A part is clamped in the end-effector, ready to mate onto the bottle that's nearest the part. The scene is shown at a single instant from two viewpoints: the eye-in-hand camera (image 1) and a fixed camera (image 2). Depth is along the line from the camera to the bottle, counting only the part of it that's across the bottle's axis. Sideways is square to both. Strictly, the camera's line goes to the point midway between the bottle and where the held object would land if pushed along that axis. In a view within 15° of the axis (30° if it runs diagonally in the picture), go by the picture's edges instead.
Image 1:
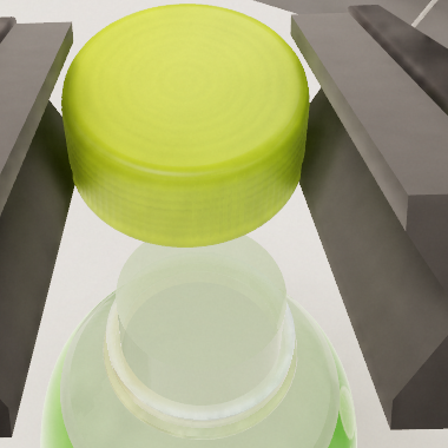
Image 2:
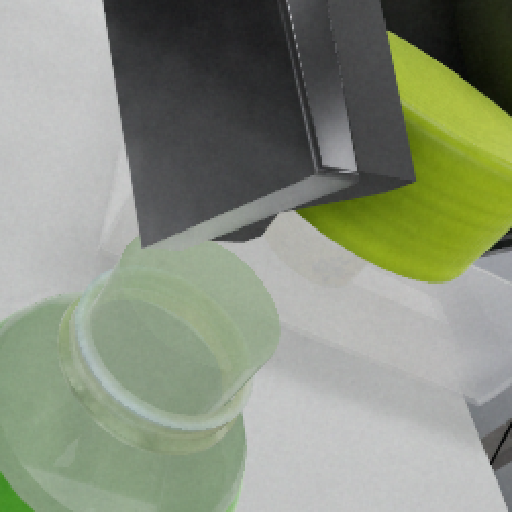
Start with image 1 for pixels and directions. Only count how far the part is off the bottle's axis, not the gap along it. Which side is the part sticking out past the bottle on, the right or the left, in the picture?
left

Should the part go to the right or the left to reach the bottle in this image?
The right

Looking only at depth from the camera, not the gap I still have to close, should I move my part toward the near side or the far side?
Toward the near side.

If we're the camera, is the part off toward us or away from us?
away from us

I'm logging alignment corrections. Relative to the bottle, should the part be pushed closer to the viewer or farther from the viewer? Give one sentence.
It should be pushed closer to the viewer.
